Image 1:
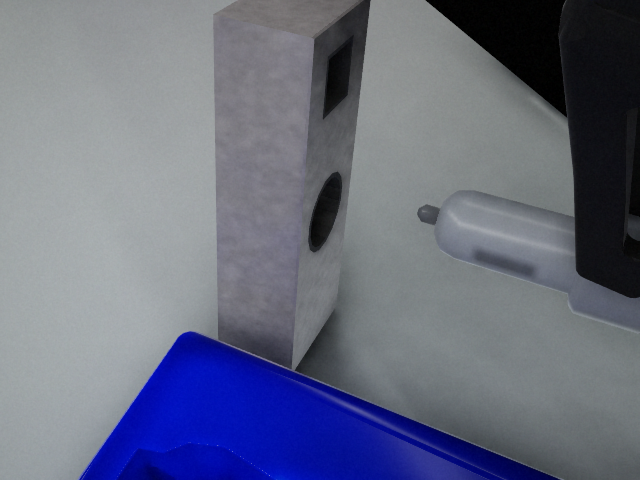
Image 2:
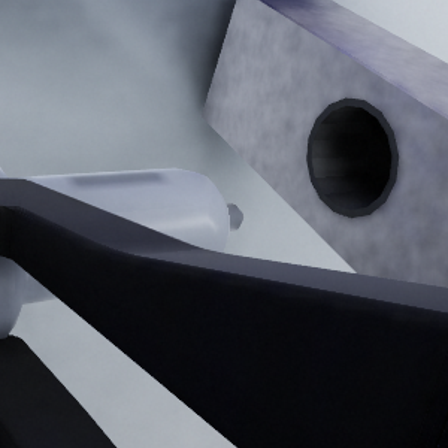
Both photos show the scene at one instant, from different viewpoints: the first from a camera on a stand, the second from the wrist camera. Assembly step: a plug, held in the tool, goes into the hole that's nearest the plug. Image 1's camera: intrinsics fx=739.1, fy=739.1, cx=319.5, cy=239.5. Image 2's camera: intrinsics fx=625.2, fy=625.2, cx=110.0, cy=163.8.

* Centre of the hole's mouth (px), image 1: (325, 212)
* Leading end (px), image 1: (418, 211)
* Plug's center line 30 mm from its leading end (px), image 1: (532, 244)
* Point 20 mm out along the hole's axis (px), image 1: (397, 234)
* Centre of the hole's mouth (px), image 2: (348, 158)
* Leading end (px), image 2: (240, 216)
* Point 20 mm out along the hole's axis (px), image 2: (260, 163)
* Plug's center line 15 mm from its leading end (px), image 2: (165, 224)
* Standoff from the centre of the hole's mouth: 22.2 mm
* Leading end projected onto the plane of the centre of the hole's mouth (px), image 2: (336, 206)
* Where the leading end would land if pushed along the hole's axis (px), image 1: (340, 188)
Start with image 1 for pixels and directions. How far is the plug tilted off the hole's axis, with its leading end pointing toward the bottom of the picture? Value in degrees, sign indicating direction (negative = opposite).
0
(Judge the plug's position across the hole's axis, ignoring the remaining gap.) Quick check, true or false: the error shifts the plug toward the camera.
False
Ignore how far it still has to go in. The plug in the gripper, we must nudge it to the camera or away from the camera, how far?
To the camera, 6.7 mm.
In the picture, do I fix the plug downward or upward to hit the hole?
Fix it downward in the picture.
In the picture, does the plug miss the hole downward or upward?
It misses upward in the picture.
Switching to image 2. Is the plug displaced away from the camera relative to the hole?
Yes
